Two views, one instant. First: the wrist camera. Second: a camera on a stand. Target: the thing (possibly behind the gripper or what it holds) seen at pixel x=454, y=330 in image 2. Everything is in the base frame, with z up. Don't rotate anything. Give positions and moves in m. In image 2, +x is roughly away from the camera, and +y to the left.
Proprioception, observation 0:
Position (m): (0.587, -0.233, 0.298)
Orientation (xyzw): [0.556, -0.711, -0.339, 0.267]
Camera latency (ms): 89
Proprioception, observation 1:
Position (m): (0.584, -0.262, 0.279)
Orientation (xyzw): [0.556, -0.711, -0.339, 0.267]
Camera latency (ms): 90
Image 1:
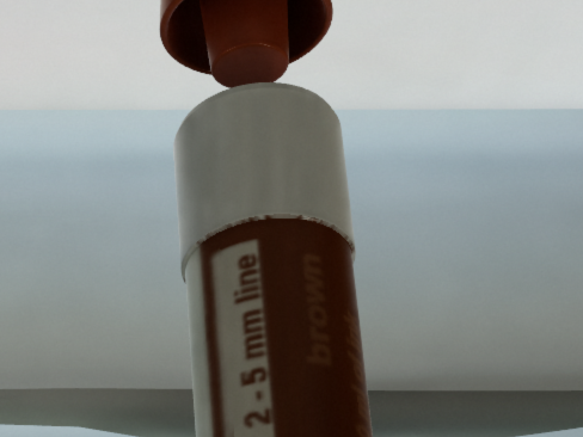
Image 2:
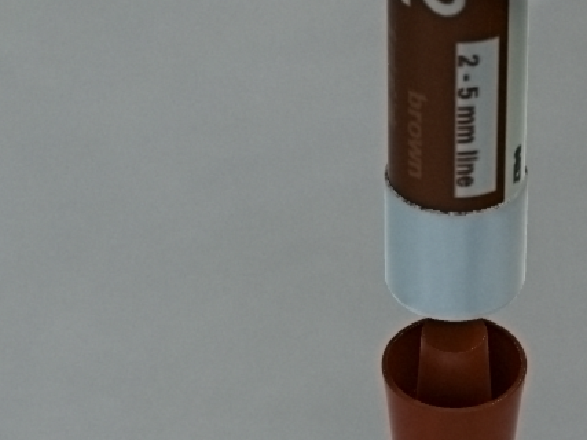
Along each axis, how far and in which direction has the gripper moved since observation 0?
(-0.003, -0.029, -0.019)

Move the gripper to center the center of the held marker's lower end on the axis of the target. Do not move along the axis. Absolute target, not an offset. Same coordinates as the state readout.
(0.584, -0.262, 0.279)

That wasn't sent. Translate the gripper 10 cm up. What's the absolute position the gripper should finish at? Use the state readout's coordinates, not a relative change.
(0.584, -0.262, 0.379)
